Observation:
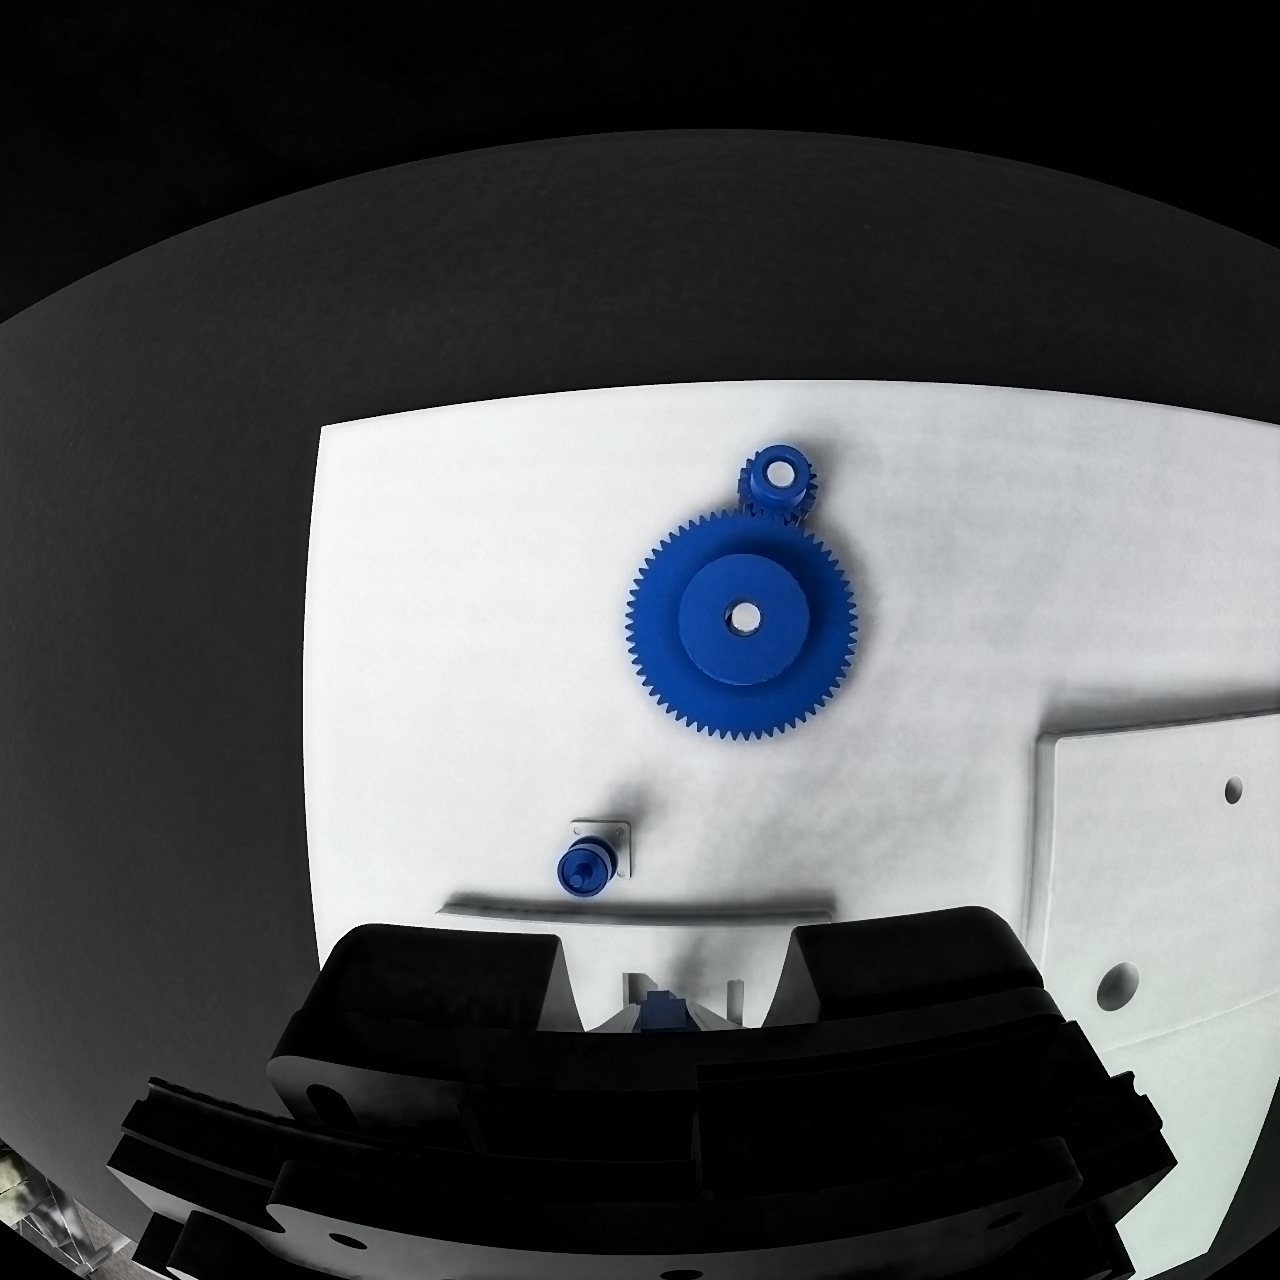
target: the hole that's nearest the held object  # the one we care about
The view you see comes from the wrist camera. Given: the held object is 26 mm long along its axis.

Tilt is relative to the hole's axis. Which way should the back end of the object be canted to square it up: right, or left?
It should be canted left.
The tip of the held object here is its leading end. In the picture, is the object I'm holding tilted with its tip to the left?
Yes
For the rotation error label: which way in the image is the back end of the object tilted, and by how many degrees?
Right, 6°
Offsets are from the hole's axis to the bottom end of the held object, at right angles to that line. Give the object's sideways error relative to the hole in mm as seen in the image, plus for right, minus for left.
+7 mm
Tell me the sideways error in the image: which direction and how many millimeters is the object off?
Right, 7 mm
